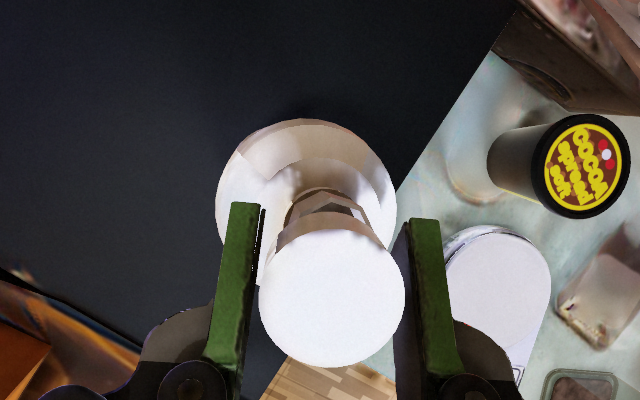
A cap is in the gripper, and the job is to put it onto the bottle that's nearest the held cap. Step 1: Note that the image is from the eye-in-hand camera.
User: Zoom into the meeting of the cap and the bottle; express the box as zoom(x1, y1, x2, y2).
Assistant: zoom(210, 160, 450, 400)
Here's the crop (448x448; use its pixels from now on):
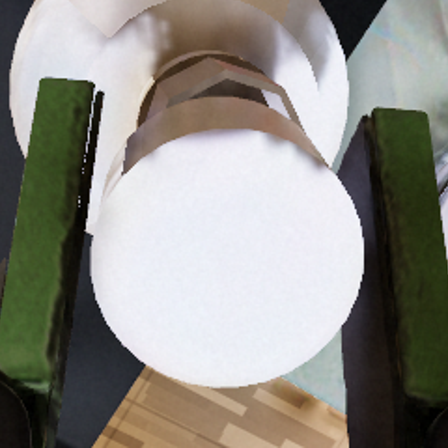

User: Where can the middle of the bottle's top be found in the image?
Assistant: x=230, y=151

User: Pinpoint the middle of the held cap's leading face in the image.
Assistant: x=217, y=210

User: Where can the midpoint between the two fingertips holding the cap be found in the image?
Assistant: x=224, y=139

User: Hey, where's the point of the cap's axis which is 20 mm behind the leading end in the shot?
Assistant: x=229, y=266

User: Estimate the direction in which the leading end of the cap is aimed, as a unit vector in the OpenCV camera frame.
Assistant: [-0.05, -0.18, 0.98]

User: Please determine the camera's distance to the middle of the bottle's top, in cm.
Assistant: 14.2 cm

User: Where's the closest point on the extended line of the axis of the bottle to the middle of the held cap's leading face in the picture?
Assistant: x=261, y=186

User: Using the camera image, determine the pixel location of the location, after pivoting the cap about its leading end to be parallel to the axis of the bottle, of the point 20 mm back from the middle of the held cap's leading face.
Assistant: x=249, y=260

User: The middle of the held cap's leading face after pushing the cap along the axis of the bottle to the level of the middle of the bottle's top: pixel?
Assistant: x=193, y=170

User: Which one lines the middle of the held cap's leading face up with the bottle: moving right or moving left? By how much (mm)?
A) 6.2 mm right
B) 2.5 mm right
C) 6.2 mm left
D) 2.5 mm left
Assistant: A

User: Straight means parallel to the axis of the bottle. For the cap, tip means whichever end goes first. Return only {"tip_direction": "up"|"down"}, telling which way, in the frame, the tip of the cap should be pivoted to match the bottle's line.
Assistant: {"tip_direction": "down"}

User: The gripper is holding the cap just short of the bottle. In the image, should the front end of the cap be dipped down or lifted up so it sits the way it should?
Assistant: down

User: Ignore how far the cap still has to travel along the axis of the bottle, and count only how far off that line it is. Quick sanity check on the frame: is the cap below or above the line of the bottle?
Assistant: Below

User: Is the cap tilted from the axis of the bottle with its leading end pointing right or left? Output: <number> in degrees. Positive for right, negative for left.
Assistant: 7

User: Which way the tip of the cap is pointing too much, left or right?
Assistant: It points too much to the right.

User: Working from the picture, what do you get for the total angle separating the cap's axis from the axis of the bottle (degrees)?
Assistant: 7°
